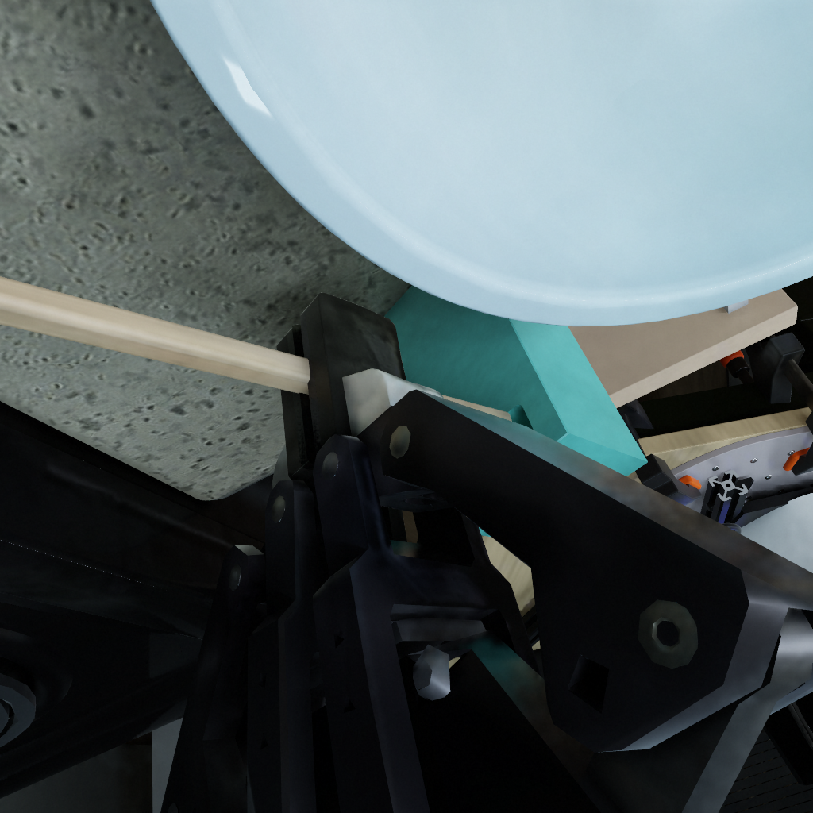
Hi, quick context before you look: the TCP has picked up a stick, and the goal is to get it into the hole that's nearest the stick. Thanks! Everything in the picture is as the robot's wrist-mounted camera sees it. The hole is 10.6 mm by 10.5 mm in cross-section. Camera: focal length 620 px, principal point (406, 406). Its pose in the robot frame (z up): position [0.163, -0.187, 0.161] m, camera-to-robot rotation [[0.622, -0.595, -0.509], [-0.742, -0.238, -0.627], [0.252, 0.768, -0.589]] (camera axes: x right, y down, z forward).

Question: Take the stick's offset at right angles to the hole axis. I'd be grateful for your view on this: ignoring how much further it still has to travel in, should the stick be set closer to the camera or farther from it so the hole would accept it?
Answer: closer

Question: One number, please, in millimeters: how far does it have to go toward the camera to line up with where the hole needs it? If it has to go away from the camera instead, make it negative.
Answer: +2.4 mm

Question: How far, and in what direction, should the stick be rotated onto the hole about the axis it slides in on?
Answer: 5.8 degrees counterclockwise

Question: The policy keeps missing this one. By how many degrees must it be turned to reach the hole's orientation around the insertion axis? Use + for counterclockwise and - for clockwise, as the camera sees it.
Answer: 5.8°

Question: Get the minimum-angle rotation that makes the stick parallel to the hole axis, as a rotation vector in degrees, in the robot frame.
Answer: [-2, 0, -3]

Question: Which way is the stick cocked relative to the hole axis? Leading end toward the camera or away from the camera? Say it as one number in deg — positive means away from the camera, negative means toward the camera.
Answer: -0.6

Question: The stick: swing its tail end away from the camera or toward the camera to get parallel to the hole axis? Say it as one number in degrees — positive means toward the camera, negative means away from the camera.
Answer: 0.6

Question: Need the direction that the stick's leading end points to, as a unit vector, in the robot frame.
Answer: [0.05, -1.00, -0.03]

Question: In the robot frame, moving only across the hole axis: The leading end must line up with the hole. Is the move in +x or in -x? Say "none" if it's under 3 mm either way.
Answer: none

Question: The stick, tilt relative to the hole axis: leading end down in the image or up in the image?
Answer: up

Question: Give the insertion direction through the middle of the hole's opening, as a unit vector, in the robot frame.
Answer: [0.00, -1.00, 0.00]
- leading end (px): (504, 426)
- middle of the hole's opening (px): (513, 428)
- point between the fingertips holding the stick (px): (336, 330)
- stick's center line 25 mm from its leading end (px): (437, 409)
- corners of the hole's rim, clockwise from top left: (493, 424), (520, 401), (535, 433), (506, 455)
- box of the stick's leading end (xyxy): [493, 411, 516, 442]
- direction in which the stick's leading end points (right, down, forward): [0.76, 0.19, 0.62]
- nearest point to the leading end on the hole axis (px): (511, 428)
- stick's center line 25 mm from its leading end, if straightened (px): (439, 404)
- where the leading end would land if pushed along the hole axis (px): (506, 427)
